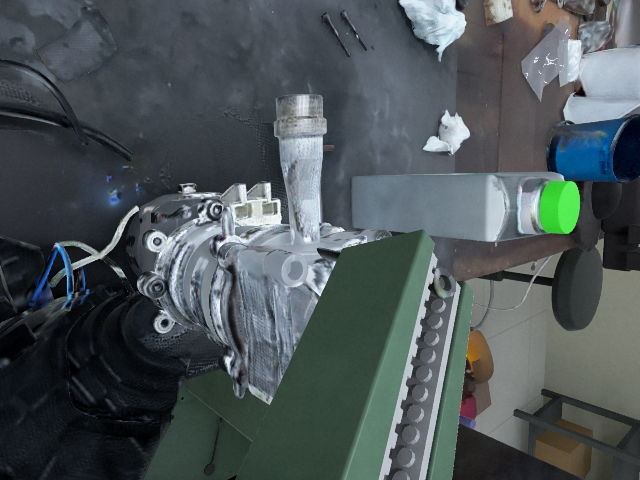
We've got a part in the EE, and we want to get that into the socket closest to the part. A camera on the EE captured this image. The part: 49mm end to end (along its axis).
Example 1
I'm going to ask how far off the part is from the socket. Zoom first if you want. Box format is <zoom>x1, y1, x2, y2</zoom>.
<zoom>250, 200, 370, 320</zoom>
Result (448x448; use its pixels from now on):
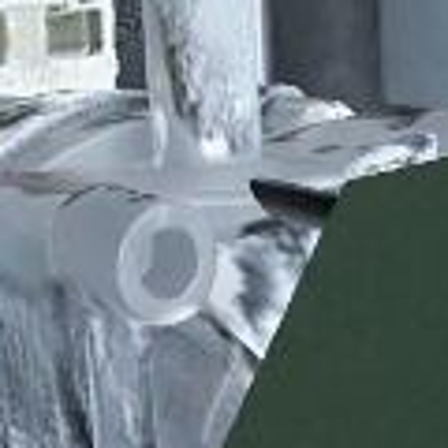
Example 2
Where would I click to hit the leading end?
(268, 198)
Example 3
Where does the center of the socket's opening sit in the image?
(170, 264)
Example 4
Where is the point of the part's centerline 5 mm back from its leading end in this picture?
(302, 207)
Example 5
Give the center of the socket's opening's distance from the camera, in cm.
15.3 cm
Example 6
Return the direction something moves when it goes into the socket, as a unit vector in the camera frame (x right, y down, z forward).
[-0.65, -0.09, 0.76]
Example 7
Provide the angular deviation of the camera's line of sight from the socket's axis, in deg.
39°
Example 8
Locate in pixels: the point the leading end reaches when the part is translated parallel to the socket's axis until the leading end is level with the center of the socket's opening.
(158, 178)
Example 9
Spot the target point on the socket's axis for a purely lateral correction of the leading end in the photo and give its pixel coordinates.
(279, 290)
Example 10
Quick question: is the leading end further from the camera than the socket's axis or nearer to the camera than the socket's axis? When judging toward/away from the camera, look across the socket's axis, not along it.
Nearer
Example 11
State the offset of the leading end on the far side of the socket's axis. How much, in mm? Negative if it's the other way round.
-3.3
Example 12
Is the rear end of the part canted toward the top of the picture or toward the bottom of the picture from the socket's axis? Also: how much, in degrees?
Down, 2°
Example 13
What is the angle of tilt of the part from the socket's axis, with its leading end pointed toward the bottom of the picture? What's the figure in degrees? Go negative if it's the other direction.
-2
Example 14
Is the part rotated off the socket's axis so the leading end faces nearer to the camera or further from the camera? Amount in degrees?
Further, 7°
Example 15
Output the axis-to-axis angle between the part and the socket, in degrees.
7°
